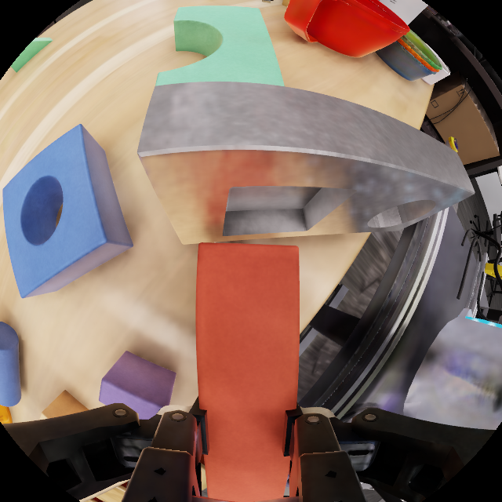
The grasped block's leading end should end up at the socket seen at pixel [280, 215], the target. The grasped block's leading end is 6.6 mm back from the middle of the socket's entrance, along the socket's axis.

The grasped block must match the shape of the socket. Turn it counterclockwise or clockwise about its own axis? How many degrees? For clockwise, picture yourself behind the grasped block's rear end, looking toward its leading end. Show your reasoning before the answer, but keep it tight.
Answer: Across its leading end, its midline runs from [206, 252] to [289, 254]
Matched to the socket, that would run from [206, 250] to [287, 255]
So it's rolled about 8° counterclockwise
Final answer: Clockwise, 8°
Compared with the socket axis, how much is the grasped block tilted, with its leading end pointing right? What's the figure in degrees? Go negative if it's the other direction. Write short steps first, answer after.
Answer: Leading end at [248, 253]
50 mm back along its center line: [245, 365]
If it were straight, that would be at [261, 364]
The difference has a component of 16.1 px left
At about 2.27 px/mm, that's 16.1 / 2.27 = 7.1 mm
Its rear end leans asin(7.1 / 50) = 8° that way, so its leading end points right
Final answer: 8
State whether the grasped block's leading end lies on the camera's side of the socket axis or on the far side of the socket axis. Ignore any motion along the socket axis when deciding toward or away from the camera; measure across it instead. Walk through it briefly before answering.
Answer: Leading end at [248, 253], socket at [280, 215]
Gap along the axis ≈ 6.6 mm
Pushed straight in, it lands at [246, 238]
Its miss has a component of 18.2 px away from the camera
Scale that way ≈ 0.78 px/mm
Offset = 18.2 / 0.78 = 23.3 mm
Final answer: Far side
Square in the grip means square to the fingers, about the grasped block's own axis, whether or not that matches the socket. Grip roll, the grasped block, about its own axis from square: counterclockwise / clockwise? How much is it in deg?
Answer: Clockwise, 1°
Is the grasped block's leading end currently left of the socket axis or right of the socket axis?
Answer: Left
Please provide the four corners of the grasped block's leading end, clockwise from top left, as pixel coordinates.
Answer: [197, 241], [300, 244], [282, 261], [213, 259]
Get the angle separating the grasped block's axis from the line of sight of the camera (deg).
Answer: 79°
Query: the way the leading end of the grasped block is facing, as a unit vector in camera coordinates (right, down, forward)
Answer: [0.02, -0.98, 0.21]
